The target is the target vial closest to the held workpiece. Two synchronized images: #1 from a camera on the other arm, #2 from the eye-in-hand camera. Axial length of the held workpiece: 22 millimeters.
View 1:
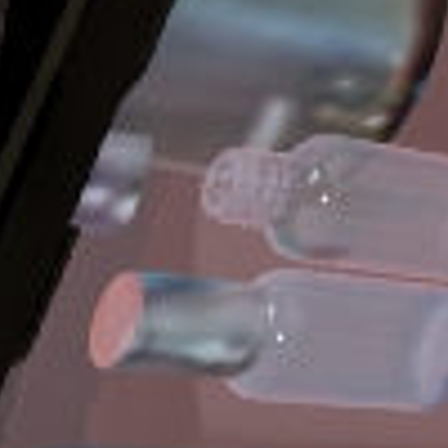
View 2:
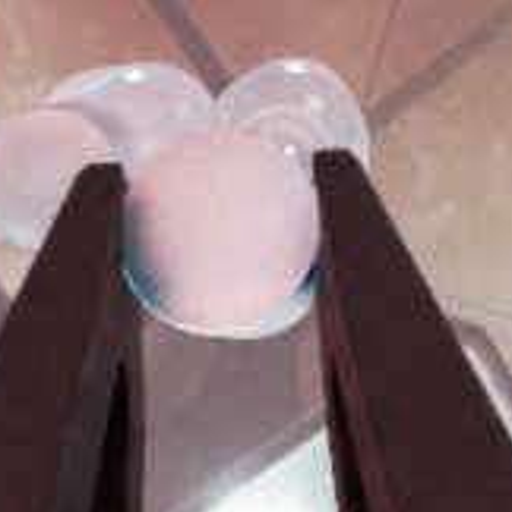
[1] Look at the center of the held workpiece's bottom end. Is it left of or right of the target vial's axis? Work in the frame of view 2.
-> Left
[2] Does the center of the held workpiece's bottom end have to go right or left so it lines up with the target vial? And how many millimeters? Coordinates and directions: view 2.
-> Right, 2.8 mm
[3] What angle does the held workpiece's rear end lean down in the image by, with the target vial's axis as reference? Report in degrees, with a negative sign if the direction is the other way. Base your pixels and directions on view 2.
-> -20
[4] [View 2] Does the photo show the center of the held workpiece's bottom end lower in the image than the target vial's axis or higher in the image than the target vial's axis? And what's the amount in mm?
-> Lower, 6.4 mm
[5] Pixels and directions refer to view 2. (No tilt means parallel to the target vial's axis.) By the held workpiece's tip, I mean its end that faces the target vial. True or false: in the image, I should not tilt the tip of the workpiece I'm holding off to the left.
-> False
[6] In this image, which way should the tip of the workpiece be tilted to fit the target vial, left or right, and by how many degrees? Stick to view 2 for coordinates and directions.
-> Left, 2 degrees
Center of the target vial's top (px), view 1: [221, 182]
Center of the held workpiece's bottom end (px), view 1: [137, 185]
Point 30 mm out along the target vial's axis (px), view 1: [44, 154]
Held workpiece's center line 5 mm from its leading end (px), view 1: [103, 181]
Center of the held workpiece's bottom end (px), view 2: [246, 254]
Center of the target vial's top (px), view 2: [280, 167]
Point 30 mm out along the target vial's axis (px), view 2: [266, 219]
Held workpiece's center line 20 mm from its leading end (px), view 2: [220, 228]
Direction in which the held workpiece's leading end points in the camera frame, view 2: [0.09, 0.31, 0.95]
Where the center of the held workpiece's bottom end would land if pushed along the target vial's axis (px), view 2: [257, 220]
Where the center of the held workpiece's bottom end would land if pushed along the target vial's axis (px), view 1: [234, 200]
